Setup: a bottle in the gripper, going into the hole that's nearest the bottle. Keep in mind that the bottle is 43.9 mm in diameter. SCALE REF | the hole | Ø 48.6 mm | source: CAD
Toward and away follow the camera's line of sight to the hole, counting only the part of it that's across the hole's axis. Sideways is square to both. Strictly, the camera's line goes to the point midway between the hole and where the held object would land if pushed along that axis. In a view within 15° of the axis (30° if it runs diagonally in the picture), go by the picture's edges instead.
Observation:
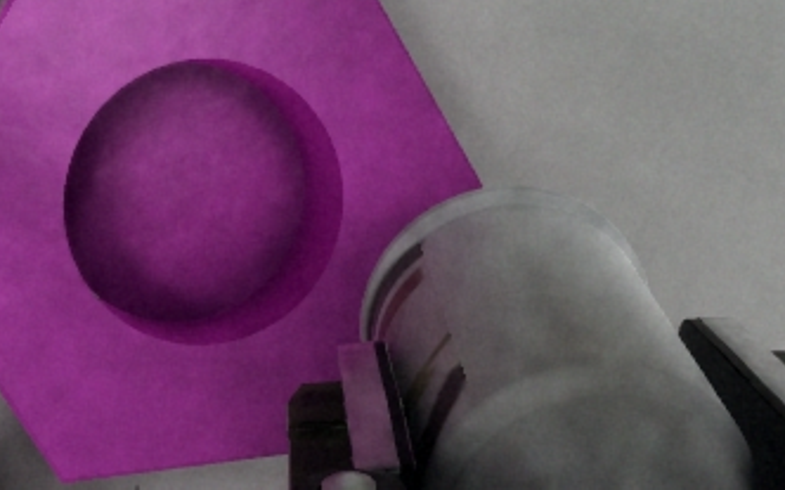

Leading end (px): x=503, y=318
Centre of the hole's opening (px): x=208, y=202
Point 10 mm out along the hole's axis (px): x=223, y=207
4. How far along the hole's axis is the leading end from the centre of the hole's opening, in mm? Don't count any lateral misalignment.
Hard to tell from nearly end-on: probably 16 to 38 mm. A side view would help.
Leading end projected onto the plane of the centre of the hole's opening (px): x=412, y=283
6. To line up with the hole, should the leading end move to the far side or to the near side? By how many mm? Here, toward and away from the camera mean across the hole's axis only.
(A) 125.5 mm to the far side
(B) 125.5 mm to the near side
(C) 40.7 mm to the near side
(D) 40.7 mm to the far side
C
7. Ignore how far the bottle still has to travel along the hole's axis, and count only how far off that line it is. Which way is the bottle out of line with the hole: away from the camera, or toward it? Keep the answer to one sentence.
It is out of line away from the camera.
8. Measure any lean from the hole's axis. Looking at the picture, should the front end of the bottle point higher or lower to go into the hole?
lower
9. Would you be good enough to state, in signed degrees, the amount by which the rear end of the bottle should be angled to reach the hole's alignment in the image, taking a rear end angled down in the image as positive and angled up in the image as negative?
-20°
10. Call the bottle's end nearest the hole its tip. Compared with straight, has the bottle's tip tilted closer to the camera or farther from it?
Farther from the camera.
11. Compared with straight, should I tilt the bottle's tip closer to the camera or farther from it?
Closer to the camera.
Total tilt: 22°
